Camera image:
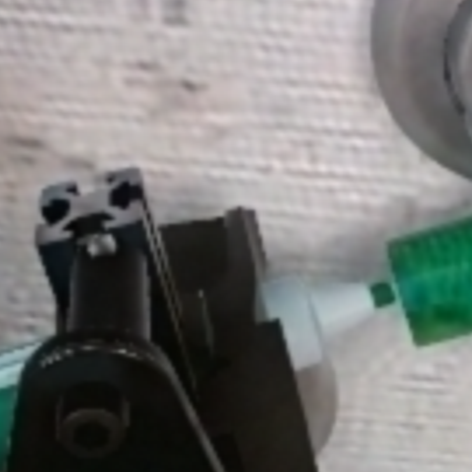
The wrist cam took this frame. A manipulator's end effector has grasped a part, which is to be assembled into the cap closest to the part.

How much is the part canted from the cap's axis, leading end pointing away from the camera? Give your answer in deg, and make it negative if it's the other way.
11
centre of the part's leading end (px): (392, 291)
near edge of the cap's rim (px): (399, 294)
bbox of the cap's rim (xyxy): [386, 250, 412, 338]
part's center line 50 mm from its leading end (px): (76, 389)
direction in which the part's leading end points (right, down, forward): [0.96, -0.27, 0.10]
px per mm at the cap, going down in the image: 6.5
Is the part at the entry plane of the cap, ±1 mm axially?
yes
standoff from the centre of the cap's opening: 0.9 mm
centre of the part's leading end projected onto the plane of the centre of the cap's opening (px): (397, 289)
